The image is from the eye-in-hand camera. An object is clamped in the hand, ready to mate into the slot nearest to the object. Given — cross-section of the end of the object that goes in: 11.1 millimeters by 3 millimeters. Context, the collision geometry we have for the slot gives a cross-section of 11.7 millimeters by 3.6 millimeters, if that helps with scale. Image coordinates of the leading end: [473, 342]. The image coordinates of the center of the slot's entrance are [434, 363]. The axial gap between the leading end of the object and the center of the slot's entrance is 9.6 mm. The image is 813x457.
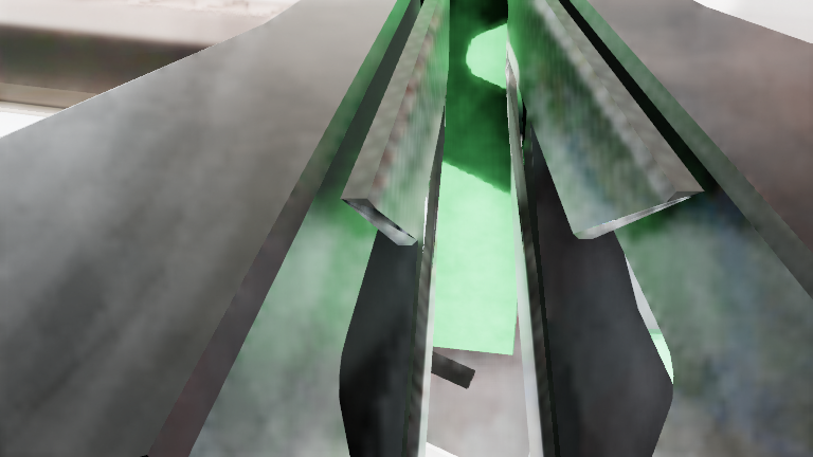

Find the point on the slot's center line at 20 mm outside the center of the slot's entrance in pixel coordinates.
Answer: [467, 275]

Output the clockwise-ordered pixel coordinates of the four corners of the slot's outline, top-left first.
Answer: [402, 337], [476, 370], [467, 389], [393, 355]

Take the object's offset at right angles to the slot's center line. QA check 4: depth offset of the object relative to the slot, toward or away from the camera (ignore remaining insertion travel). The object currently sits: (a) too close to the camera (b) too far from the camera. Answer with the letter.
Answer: a

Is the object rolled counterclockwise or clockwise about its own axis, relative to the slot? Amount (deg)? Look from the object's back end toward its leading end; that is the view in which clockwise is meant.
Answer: counterclockwise, 13°

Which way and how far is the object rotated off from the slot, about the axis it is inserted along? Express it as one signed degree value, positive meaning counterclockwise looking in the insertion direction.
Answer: +13°

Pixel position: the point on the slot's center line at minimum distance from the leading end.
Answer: [449, 323]

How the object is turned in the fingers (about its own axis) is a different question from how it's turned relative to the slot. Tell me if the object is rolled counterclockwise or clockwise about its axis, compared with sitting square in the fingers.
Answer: clockwise

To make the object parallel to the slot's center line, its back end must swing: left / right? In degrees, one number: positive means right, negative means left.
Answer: +13

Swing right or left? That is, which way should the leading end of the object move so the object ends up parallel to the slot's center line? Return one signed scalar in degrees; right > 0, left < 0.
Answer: -13

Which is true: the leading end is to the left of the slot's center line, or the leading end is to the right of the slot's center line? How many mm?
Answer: right, 3.9 mm

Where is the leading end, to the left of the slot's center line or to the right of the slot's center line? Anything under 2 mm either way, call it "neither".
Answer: right

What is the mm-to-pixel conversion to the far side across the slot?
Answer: 5.6

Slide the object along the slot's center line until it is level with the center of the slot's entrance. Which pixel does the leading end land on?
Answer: [457, 381]
